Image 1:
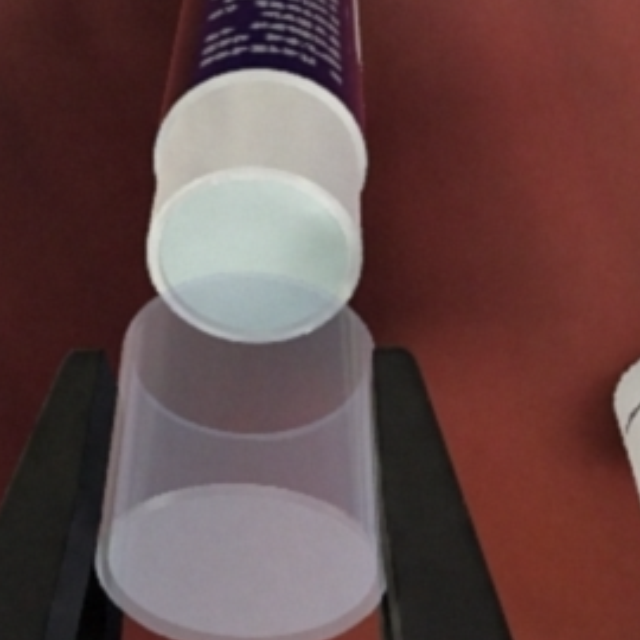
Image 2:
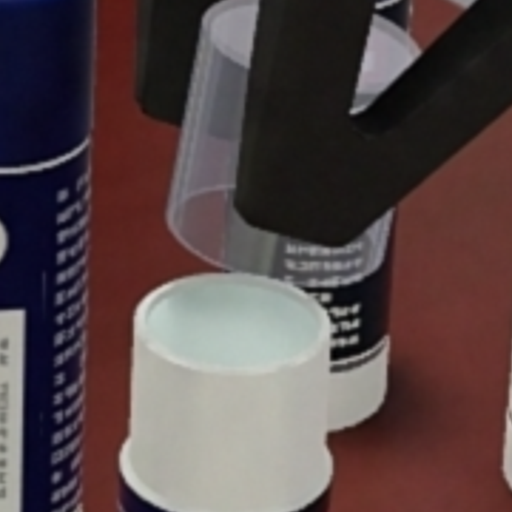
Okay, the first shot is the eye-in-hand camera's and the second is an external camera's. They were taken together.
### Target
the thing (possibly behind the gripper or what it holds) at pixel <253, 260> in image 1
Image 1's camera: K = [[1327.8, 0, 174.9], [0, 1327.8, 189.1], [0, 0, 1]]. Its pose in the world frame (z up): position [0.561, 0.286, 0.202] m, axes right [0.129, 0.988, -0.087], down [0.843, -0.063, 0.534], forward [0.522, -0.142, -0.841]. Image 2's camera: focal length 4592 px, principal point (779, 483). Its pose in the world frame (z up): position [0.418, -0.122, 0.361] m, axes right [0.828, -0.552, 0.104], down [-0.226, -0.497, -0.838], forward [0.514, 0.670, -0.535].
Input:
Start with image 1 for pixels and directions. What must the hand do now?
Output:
Swing the held cap's tail end 9° toward the camera, pivoting on its leading end. Move the held cap 4.6 mm toward the camera. Then slide it straight on.
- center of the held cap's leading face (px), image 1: (248, 360)
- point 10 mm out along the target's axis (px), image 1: (249, 320)
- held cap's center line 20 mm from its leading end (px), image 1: (242, 531)
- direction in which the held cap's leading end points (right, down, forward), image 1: [0.07, -0.66, 0.75]
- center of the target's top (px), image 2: (233, 320)
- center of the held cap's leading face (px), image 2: (275, 234)
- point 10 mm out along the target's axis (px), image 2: (236, 244)
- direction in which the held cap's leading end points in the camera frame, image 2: [-0.23, 0.86, 0.45]
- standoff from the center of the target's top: 10.5 mm
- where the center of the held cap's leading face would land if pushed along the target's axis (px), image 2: (271, 314)
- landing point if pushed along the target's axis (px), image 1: (252, 296)
